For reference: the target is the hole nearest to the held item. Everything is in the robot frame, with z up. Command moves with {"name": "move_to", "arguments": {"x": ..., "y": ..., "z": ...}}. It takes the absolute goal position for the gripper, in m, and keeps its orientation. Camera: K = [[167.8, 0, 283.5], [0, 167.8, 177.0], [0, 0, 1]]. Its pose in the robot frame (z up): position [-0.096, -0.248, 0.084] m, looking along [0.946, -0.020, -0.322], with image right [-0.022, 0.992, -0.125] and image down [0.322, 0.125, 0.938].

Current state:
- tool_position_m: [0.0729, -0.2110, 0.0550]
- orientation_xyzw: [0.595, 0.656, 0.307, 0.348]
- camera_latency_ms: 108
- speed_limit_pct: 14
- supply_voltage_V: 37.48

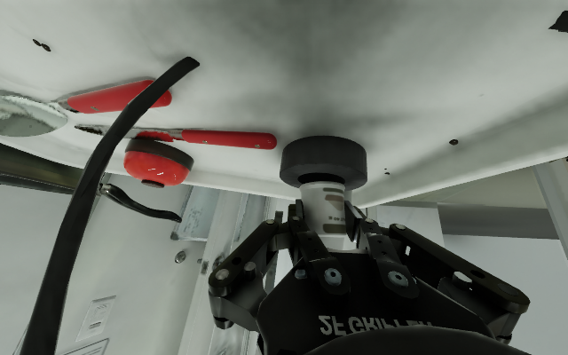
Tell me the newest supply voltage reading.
37.48 V
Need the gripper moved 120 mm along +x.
{"name": "move_to", "arguments": {"x": 0.1929, "y": -0.2110, "z": 0.0550}}
